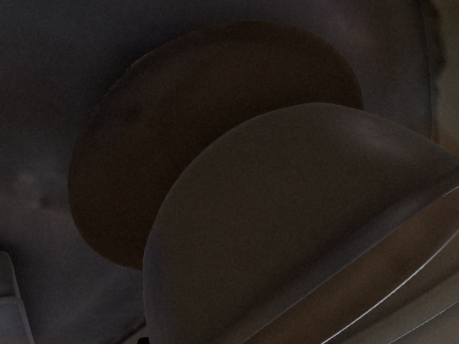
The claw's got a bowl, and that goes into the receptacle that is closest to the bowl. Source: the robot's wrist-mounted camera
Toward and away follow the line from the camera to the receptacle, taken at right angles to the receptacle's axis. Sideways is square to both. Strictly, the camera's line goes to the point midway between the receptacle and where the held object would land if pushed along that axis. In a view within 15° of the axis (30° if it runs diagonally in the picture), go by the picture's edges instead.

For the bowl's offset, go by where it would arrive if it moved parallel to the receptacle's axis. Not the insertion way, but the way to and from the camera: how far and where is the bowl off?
10.4 mm too far from the camera

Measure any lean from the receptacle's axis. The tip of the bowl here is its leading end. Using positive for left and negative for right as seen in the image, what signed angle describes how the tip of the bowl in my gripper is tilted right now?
6°

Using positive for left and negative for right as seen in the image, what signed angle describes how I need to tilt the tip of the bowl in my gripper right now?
-6°

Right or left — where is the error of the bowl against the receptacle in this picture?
Right

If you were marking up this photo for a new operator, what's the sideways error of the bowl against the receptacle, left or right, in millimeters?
Right, 0.7 mm
